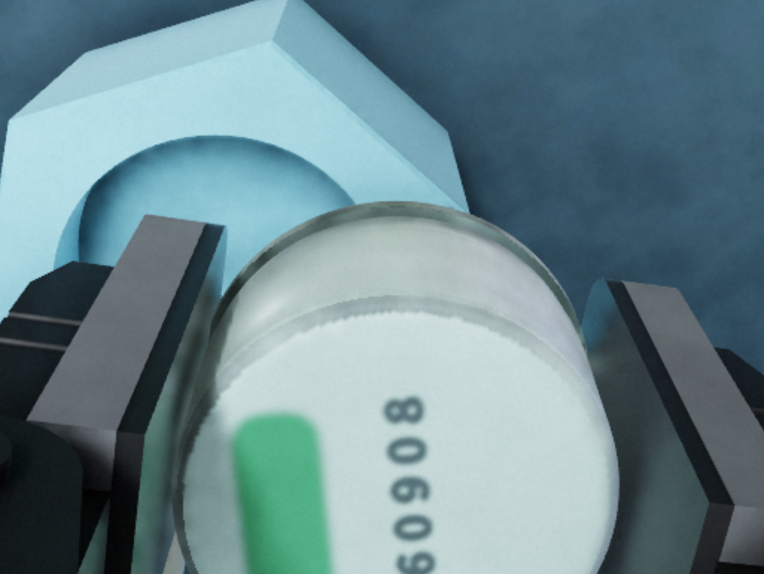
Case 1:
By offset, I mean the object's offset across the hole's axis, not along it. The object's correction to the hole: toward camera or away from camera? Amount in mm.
Away from camera, 4.8 mm.
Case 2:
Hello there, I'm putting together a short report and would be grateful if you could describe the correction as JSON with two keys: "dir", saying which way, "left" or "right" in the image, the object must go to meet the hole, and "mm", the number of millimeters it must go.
{"dir": "left", "mm": 17.7}
